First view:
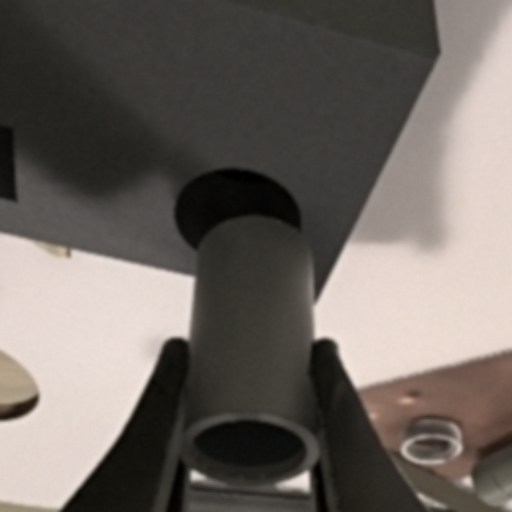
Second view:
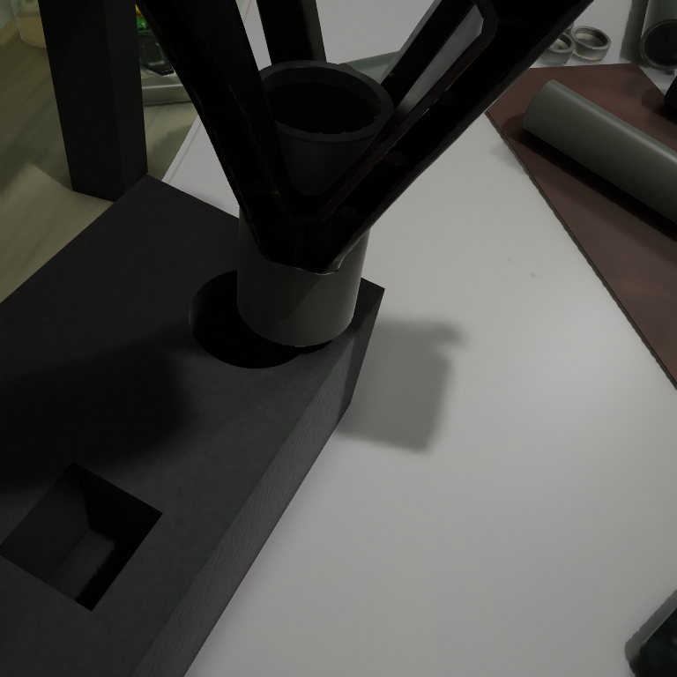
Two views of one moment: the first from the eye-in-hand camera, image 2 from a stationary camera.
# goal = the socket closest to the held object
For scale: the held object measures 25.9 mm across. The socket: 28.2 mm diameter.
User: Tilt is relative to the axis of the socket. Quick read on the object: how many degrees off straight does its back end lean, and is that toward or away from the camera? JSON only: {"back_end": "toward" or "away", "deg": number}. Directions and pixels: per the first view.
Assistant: {"back_end": "toward", "deg": 3}
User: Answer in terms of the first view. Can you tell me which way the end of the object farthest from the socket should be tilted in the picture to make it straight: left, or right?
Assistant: Left
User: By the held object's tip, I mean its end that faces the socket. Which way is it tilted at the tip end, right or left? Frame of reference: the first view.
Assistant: left
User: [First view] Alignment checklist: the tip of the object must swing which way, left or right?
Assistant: right
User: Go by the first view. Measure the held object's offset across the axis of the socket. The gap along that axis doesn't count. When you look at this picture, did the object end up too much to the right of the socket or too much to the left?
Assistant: right
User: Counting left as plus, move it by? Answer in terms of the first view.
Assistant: 5 mm
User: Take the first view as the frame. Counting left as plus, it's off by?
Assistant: -5 mm
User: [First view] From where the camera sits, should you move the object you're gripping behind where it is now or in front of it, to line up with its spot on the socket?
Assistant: In front
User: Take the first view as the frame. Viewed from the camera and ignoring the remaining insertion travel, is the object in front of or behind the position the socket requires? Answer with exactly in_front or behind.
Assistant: behind
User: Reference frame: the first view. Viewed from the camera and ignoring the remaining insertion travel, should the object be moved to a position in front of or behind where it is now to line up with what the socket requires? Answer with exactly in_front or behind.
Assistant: in_front
